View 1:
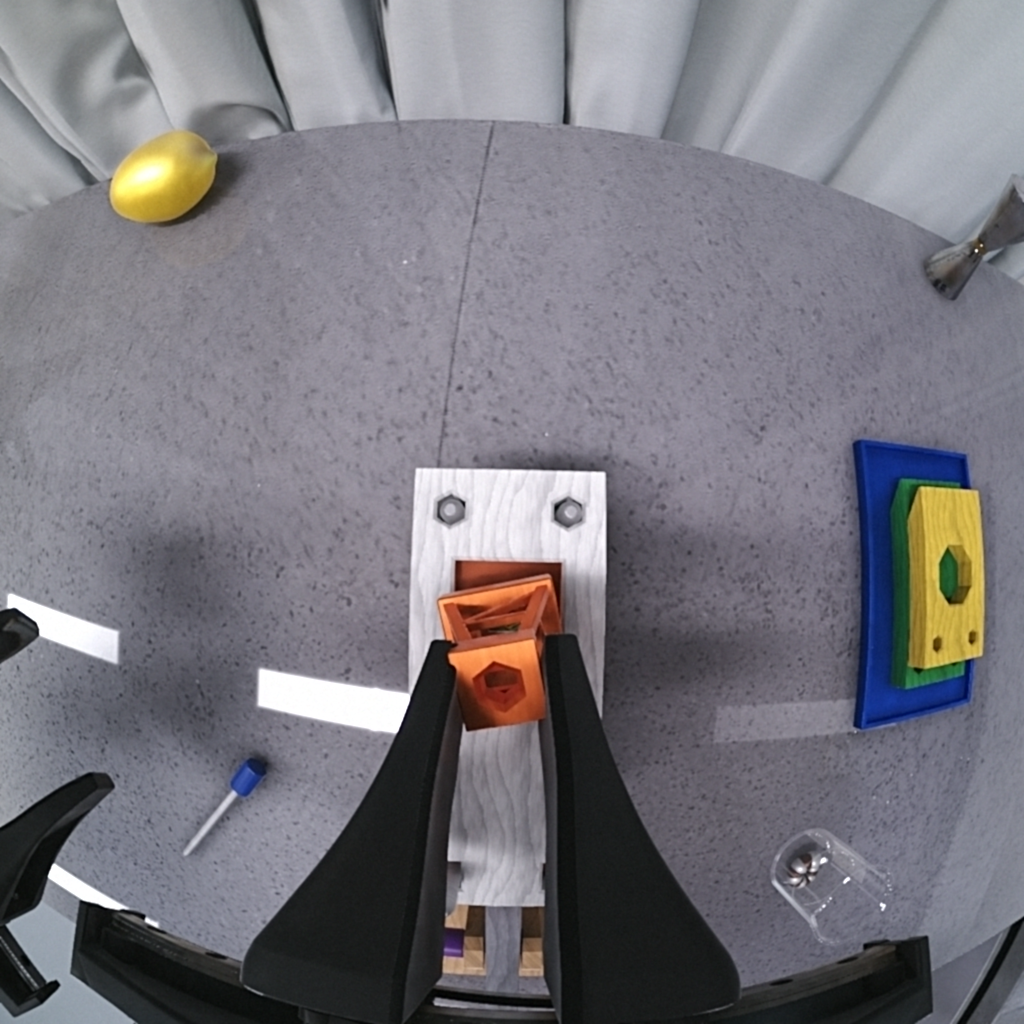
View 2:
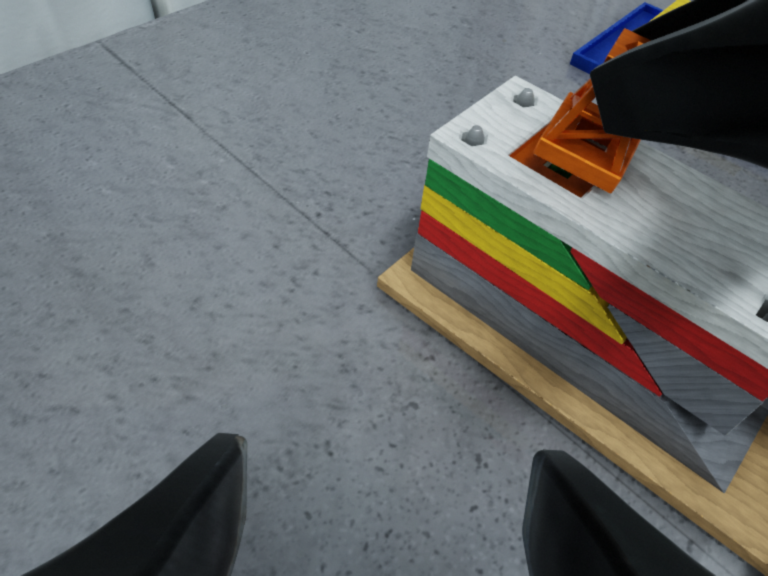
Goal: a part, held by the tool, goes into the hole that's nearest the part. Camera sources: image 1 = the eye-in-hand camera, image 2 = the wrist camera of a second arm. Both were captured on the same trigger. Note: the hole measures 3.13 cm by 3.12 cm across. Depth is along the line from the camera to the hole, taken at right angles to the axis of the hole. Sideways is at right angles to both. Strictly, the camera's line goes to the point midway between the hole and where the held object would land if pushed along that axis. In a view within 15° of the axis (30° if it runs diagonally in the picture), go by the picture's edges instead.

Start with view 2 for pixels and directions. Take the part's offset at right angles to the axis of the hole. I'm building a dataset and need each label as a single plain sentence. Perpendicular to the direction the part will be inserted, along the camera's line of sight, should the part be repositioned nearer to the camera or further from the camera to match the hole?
It should be repositioned further from the camera.
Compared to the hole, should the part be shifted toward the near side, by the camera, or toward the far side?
Toward the far side, 2 mm.
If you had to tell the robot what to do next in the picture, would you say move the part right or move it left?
I'd say move it left.
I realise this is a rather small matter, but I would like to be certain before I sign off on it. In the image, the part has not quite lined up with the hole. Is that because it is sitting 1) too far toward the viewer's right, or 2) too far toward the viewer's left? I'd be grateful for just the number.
1
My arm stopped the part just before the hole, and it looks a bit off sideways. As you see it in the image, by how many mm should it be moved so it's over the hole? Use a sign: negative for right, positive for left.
+5 mm
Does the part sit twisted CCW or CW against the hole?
It sits twisted 12.5° CCW.
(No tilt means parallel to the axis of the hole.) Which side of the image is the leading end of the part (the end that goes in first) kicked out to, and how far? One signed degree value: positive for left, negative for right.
7.0°
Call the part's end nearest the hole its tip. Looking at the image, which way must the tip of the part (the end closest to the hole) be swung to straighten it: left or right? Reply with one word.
right
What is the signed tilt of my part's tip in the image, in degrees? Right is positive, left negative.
-7.0°
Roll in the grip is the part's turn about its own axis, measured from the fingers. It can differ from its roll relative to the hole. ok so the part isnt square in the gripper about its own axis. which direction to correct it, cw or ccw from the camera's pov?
cw
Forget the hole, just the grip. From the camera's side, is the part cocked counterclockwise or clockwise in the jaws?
counterclockwise
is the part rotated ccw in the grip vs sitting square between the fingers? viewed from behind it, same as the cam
yes
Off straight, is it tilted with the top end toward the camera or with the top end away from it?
Top toward
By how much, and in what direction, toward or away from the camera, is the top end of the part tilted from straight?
3.4° toward the camera
